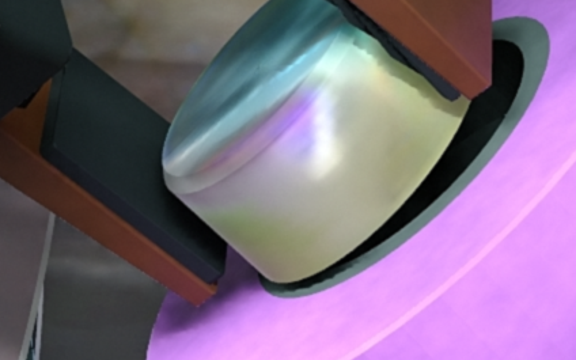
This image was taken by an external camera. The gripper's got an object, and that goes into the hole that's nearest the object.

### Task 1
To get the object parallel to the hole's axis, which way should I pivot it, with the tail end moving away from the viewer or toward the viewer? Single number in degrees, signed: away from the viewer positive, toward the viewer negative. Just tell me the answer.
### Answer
1
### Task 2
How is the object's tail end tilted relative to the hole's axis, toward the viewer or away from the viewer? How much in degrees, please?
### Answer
1° toward
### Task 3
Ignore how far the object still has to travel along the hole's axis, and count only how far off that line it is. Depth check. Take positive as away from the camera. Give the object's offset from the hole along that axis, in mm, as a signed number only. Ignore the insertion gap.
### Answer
-1
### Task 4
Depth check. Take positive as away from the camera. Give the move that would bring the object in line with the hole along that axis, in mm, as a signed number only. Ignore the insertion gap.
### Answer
+1
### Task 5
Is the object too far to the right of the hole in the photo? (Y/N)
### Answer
N
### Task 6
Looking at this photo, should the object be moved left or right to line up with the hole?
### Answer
It should be moved right.
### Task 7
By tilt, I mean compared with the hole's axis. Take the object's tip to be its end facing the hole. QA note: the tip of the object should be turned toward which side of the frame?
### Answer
Left
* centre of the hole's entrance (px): (401, 154)
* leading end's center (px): (366, 161)
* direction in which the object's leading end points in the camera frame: [0.71, 0.63, 0.31]
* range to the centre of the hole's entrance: 50.4 cm
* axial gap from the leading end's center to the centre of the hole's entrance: 3 mm
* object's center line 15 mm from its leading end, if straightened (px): (301, 93)
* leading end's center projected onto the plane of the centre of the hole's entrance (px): (381, 177)
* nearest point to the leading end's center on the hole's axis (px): (386, 139)
